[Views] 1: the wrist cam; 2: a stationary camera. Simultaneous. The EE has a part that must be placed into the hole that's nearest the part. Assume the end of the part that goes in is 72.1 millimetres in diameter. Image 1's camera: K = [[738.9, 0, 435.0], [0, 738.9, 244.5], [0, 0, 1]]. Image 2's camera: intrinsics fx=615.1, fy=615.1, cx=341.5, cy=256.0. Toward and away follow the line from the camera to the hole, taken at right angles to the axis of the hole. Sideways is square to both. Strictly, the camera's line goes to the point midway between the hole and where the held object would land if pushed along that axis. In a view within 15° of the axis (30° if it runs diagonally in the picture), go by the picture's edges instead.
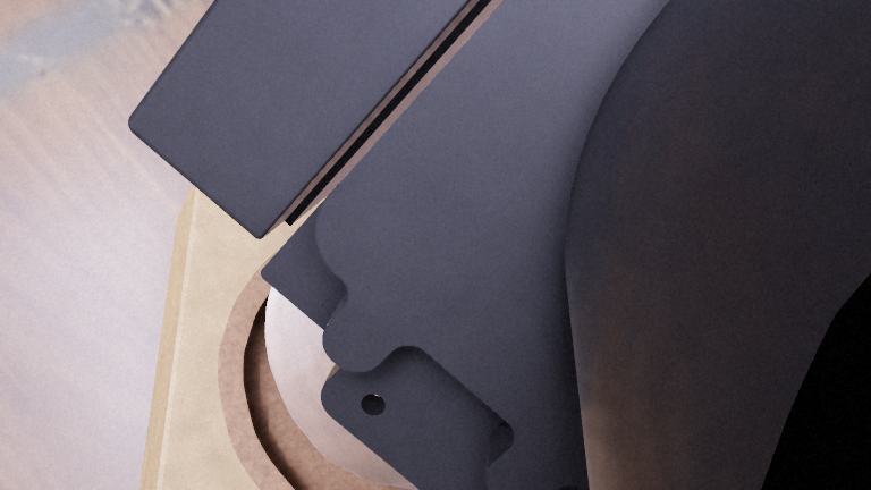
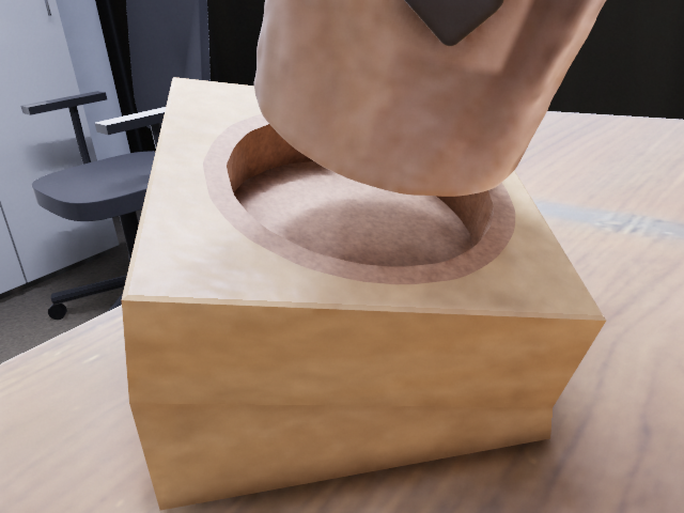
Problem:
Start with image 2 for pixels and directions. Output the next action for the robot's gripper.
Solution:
Swing the part's rear end 5° left and 3° away from the camera, pivoting on its leading end. Move the part 2.9 mm left and 3.8 mm towards the camera. Then slide it straight in.
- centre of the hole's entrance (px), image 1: (380, 375)
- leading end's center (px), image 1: (400, 342)
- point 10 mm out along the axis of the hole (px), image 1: (396, 366)
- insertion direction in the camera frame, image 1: [-0.46, 0.37, 0.81]
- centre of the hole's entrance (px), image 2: (362, 179)
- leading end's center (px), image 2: (388, 113)
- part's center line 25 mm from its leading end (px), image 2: (418, 21)
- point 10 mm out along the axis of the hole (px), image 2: (369, 147)
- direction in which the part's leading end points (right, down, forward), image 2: [-0.24, 0.71, 0.67]
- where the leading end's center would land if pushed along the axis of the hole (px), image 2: (374, 174)
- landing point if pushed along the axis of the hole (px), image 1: (370, 360)

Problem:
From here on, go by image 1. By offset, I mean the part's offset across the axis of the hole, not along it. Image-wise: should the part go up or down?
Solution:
Down

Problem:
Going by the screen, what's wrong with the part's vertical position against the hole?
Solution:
It's high
